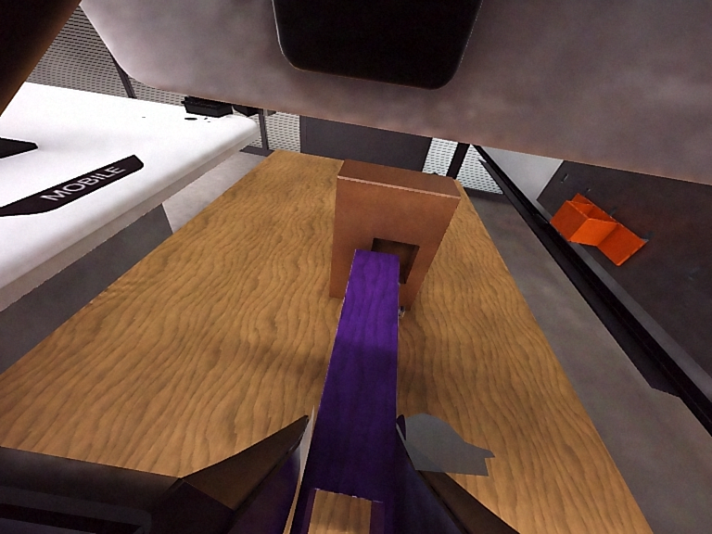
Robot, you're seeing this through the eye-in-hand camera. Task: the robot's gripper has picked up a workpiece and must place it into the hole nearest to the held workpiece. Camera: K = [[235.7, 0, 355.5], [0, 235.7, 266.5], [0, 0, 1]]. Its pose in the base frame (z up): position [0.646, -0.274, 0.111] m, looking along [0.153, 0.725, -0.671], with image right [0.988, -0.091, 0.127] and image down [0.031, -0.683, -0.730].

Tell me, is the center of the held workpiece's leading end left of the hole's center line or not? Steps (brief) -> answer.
Leading end at (374, 270), hole at (390, 262)
Gap along the axis ≈ 4.5 mm
Pushed straight in, it lands at (374, 266)
Its miss has a component of 15.8 px left
Scale that way ≈ 1.46 px/mm
Offset = 15.8 / 1.46 = 10.8 mm
Answer: Yes
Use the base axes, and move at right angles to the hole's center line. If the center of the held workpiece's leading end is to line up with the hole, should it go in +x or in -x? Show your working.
Move right ≈ 10.8 mm, along [0.96, -0.21, 0.16]
Move away from the camera ≈ -3.9 mm, along [0.15, -0.03, -0.99]
x: 10.8 × 0.96 + -3.9 × 0.15 = 9.8 mm
Answer: +x
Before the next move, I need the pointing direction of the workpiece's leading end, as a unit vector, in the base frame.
[0.23, 0.97, 0.03]
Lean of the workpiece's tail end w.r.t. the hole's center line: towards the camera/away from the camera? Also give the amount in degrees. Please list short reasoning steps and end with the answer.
If it were straight, the workpiece would be seen about 42° from end-on
It's seen about 44° from end-on
Its tail end leans 44 - 42 = 2° away from the camera, so its leading end points towards the camera
Answer: 2° away
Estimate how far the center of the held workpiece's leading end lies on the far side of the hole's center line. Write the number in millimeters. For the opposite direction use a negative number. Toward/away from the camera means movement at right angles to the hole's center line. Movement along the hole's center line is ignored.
3.9
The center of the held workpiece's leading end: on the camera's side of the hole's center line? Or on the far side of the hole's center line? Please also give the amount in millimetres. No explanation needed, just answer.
3.9 mm to the far side
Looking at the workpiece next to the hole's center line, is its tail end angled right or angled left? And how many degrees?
1° left
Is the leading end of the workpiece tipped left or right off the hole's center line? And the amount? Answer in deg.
1° right
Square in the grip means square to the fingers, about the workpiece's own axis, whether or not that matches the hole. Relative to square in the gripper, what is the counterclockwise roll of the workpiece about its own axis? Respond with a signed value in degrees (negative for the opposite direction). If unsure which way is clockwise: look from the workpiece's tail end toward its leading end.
3
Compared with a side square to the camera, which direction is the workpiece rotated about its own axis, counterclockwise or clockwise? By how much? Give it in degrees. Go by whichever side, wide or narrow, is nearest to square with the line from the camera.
2° clockwise
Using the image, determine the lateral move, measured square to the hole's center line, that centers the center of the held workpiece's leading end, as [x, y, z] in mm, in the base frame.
[9.8, -2.2, 5.6]
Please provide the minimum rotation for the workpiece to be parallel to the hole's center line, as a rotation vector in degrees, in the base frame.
[-2, 0, 1]
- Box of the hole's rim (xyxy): [365, 237, 420, 284]
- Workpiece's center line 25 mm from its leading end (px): (370, 298)
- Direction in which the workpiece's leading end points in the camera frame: [0.14, -0.68, 0.72]
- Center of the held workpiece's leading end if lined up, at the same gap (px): (390, 267)
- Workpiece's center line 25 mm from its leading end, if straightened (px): (371, 298)
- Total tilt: 2°
